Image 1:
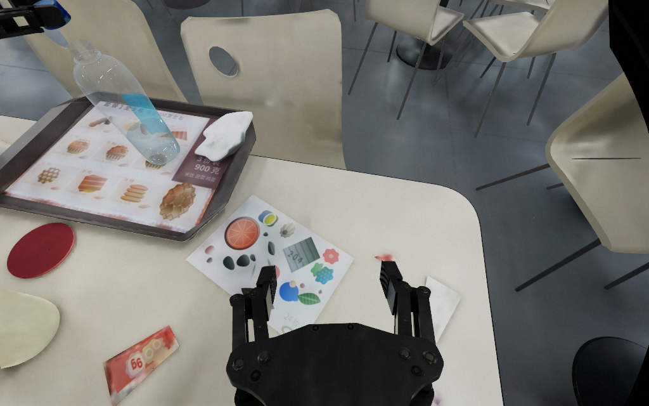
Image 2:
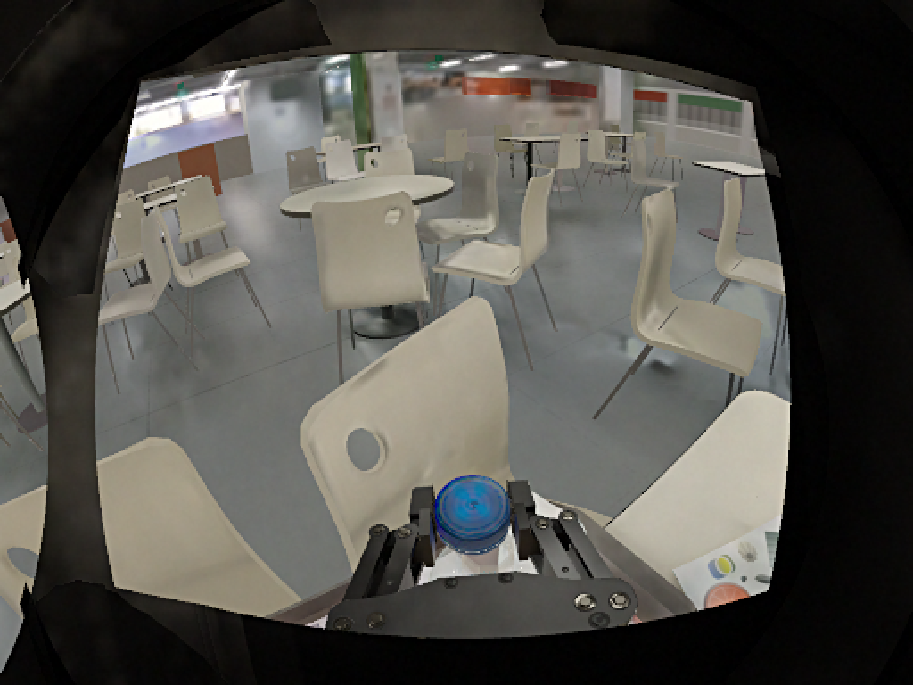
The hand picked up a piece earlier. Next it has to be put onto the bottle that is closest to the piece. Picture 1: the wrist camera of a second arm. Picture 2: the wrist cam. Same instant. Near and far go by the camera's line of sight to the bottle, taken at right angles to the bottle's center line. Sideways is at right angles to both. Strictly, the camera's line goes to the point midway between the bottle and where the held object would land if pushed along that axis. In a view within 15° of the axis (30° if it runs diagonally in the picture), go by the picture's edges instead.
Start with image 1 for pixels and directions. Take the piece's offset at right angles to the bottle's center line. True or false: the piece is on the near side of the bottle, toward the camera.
False
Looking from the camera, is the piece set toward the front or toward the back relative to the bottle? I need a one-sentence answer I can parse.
It is set toward the back.
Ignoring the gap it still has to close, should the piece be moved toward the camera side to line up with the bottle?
Yes
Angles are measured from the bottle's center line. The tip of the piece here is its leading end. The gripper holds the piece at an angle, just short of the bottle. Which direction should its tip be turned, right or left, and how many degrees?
Left, 7 degrees
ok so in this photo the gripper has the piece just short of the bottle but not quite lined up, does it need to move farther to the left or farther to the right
farther to the right
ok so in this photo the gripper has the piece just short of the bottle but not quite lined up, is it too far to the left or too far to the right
too far to the left
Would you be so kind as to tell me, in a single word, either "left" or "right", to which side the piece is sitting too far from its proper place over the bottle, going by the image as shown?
left
